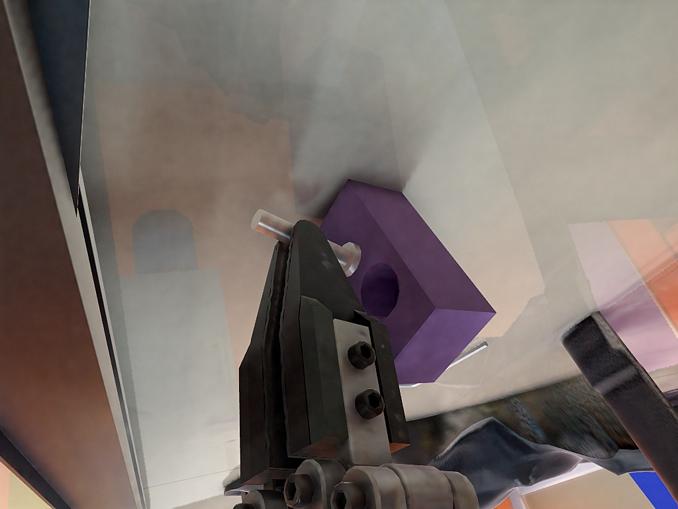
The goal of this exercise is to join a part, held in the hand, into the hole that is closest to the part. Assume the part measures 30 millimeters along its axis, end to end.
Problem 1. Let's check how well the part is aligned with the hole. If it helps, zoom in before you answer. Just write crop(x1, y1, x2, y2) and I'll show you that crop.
crop(220, 180, 420, 380)
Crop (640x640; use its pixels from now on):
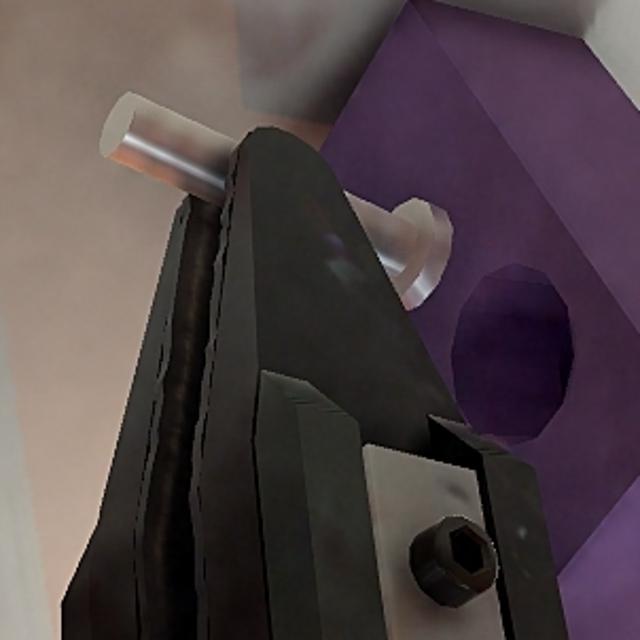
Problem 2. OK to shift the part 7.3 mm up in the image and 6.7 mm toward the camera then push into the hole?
Not yet. That move goes the wrong way. Tilt the part's back end 14 deg down in the image and 6 deg toward the camera, pivoting on its leading end. Shift the part 7.3 mm down in the image and 6.7 mm toward the camera. Then slide it straight in.
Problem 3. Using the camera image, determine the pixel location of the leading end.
(416, 259)
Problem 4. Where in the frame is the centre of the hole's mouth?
(509, 354)
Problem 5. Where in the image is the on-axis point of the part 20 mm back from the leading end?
(224, 172)
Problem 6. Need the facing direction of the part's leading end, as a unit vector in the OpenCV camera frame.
[0.79, 0.36, 0.49]
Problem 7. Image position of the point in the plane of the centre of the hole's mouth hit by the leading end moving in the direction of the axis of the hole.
(469, 266)
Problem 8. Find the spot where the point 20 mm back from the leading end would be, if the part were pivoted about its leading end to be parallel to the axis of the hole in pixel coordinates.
(222, 233)
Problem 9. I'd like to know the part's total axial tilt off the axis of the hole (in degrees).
16 deg
